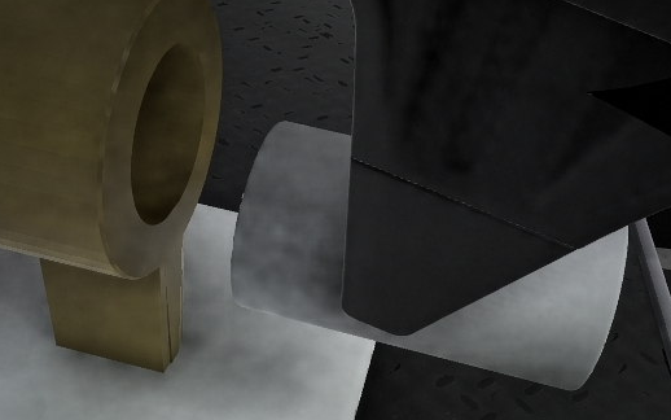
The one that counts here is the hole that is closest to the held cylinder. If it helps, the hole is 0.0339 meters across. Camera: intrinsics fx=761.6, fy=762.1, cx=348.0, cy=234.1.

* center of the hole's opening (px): (171, 135)
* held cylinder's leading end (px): (259, 213)
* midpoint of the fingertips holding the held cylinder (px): (400, 260)
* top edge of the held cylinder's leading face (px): (281, 120)
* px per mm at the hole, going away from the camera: 1.9
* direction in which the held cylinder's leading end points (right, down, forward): [-0.97, -0.23, 0.11]
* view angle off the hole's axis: 70 degrees
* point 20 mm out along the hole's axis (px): (275, 158)
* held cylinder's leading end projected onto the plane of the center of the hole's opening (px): (147, 187)
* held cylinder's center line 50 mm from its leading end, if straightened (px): (545, 279)

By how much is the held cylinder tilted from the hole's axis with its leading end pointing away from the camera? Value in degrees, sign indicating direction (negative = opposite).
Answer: 1

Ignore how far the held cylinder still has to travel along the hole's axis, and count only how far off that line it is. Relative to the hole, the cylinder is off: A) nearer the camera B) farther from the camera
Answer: A

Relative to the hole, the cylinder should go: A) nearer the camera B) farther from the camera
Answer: B

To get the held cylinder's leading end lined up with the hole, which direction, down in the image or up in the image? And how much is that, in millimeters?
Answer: up, 10 mm

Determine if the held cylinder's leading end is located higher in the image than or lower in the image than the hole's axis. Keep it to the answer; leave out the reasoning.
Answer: lower

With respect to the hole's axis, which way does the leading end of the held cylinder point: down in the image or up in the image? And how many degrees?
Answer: 0 degrees

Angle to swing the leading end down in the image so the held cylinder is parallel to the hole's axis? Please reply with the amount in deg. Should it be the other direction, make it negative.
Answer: 0
